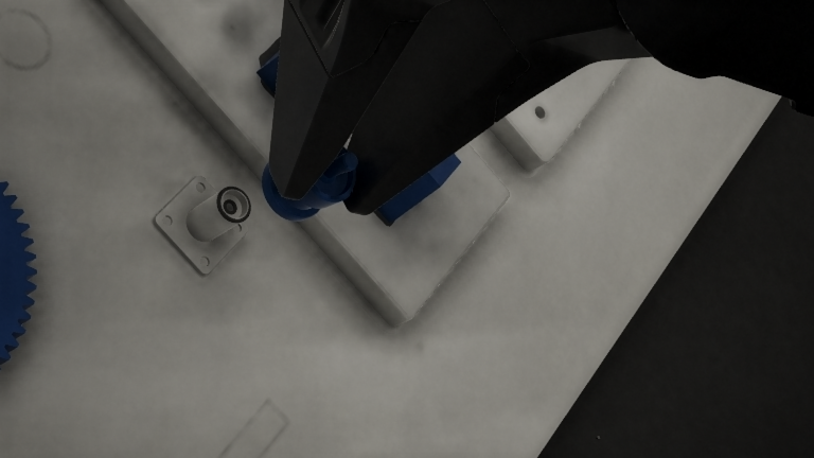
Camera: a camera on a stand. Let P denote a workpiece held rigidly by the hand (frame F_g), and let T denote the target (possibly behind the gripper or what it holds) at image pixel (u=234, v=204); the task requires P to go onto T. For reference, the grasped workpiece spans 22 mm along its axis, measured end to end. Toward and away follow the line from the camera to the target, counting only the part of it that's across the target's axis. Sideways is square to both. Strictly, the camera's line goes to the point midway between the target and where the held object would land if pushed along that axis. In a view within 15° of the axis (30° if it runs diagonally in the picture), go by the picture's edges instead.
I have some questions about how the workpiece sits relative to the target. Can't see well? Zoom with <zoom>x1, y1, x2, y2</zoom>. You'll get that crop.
<zoom>120, 130, 370, 380</zoom>
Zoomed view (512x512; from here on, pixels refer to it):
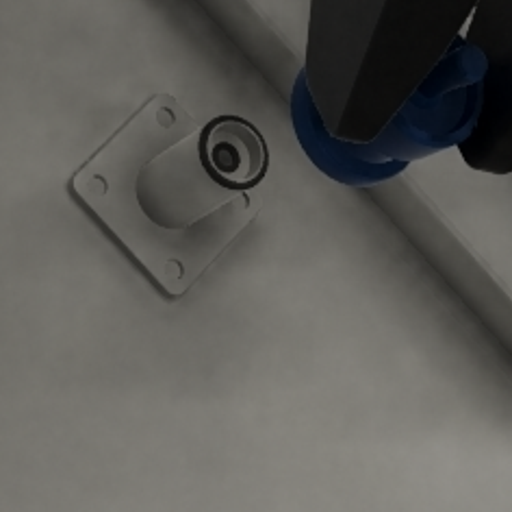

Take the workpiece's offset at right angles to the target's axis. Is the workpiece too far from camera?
No
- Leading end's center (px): (348, 118)
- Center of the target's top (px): (235, 151)
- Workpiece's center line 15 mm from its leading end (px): (432, 80)
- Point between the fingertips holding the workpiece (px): (408, 126)
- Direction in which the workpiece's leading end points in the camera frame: [-0.60, 0.22, 0.77]
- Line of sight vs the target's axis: 33.6°
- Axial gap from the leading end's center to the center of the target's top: 24.9 mm
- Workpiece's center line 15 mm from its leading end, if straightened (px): (425, 71)
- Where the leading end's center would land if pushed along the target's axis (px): (232, 189)
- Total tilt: 4.4°
